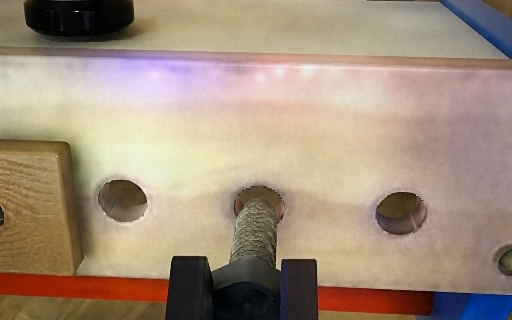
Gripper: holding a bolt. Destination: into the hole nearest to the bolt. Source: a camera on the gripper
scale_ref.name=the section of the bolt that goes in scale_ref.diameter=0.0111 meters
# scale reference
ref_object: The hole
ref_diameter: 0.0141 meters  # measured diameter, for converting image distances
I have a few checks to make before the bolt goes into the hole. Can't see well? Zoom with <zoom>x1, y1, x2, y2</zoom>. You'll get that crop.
<zoom>210, 150, 380, 320</zoom>
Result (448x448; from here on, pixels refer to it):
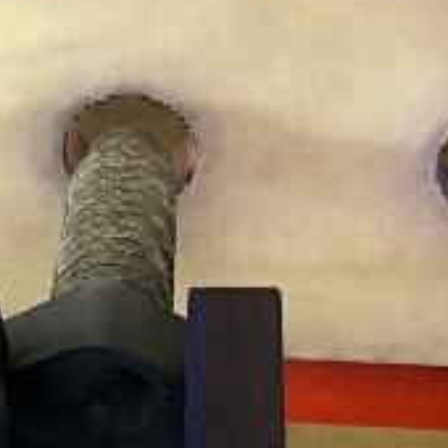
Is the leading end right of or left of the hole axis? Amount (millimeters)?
0 mm
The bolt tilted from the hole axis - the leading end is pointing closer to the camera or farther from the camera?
farther
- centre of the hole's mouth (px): [129, 153]
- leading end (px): [127, 157]
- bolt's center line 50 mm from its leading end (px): [99, 438]
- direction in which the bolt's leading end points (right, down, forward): [0.05, -0.37, 0.93]
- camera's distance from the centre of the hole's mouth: 17.6 cm
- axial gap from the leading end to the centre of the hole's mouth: 2 mm
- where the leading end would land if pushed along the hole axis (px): [127, 149]
